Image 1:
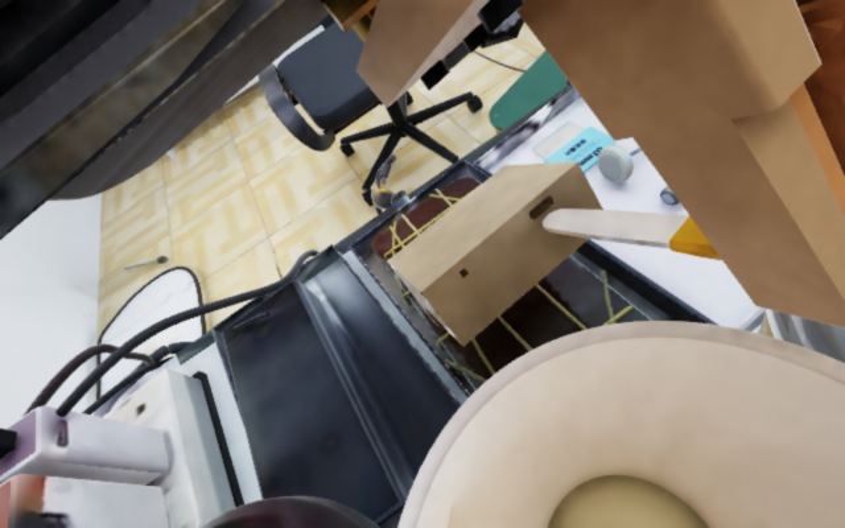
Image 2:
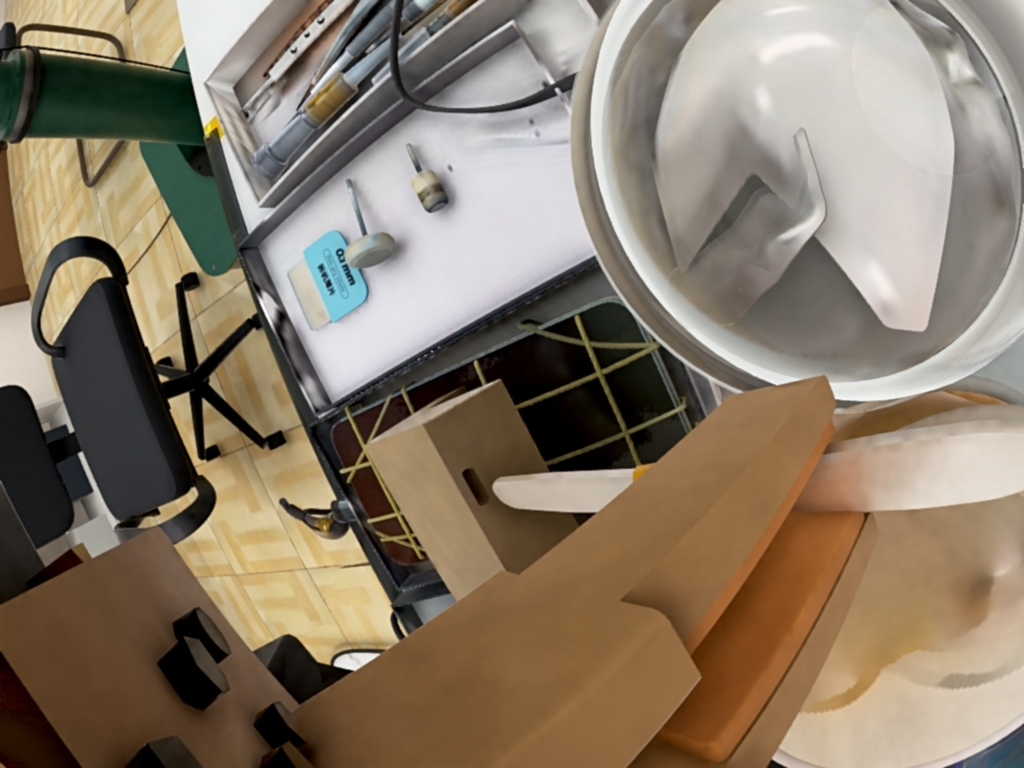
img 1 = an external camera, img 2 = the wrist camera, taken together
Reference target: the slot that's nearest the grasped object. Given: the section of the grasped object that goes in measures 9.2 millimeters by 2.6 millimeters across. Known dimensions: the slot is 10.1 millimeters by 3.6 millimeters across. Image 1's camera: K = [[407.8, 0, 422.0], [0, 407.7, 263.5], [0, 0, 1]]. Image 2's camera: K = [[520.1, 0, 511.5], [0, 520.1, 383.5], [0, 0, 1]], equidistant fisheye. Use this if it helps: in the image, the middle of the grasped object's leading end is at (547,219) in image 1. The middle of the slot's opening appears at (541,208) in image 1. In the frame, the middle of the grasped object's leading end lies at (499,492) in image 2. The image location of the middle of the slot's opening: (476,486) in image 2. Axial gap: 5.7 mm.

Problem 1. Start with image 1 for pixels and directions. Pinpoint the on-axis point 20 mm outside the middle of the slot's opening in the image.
(580,212)
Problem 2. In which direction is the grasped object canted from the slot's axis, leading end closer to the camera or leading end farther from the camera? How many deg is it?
farther, 2°
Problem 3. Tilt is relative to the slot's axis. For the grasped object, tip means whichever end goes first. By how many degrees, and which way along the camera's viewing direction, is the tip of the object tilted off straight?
2° away from the camera
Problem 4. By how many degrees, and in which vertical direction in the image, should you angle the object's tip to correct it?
3° up
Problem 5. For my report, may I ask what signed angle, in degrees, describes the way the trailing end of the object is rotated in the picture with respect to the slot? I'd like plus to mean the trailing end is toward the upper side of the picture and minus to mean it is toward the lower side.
+3°
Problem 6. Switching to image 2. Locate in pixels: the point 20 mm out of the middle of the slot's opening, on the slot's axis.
(519,483)
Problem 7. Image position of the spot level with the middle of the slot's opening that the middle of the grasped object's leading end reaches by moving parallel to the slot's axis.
(487,493)
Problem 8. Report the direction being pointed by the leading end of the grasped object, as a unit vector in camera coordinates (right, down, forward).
[-0.47, 0.19, 0.86]
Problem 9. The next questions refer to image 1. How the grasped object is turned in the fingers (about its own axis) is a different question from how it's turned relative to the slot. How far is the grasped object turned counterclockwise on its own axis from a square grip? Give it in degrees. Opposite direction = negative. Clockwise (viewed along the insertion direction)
5
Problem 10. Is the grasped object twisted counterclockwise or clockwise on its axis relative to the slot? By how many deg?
counterclockwise, 9°
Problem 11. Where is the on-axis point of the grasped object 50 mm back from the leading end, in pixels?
(681,231)
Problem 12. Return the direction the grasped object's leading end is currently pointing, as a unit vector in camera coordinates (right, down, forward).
[-0.26, -0.15, 0.95]
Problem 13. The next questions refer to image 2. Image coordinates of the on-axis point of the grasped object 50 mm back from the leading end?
(643,488)
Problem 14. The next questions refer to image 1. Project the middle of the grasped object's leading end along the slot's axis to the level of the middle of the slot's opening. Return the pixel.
(537,218)
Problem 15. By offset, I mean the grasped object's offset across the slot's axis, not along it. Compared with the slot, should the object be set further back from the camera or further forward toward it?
Further back
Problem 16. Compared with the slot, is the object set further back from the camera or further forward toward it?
Further forward
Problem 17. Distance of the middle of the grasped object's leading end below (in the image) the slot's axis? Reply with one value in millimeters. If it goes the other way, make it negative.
3.5
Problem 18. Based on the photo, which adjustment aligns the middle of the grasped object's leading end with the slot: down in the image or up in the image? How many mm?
up, 3.5 mm
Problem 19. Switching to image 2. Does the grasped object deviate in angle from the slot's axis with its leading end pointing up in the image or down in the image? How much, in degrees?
up, 1°
